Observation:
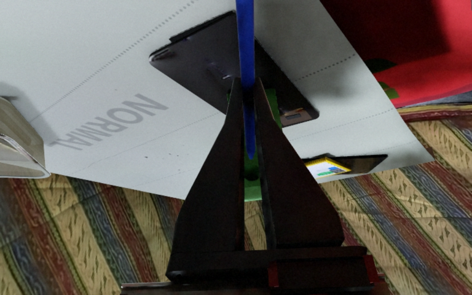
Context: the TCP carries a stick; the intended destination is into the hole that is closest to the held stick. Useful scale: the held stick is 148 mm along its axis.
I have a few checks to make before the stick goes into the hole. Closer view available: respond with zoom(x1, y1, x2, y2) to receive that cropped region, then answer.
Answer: zoom(220, 90, 320, 190)
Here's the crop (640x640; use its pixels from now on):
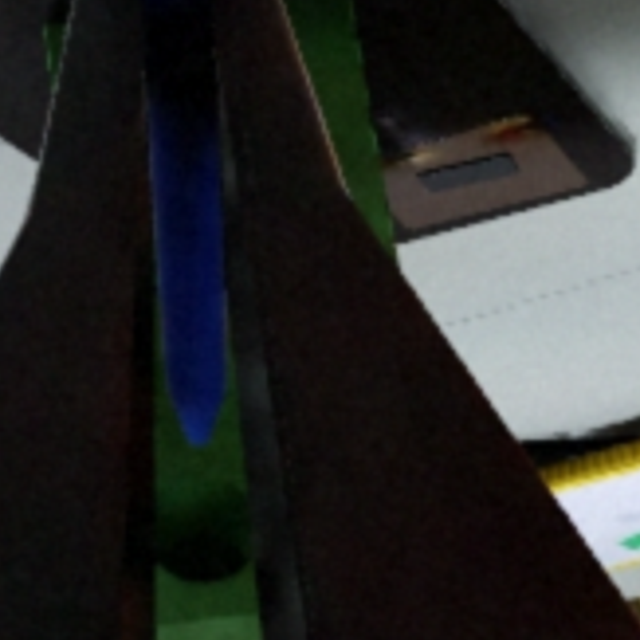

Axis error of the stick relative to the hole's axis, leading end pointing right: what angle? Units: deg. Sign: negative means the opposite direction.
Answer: 1

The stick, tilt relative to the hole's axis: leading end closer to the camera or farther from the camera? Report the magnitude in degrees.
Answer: closer, 8°

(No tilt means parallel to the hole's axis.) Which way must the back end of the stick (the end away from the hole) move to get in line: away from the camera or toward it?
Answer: Toward it

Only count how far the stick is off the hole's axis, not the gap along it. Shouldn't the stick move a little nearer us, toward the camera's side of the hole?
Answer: Yes

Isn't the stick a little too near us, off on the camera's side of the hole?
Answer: No

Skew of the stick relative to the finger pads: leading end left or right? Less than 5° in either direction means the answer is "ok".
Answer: ok
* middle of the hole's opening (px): (202, 529)
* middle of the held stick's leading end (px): (199, 441)
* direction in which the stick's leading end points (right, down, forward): [0.06, 0.49, 0.87]
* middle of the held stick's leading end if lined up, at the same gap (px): (202, 519)
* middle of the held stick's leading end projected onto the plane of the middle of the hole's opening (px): (198, 452)
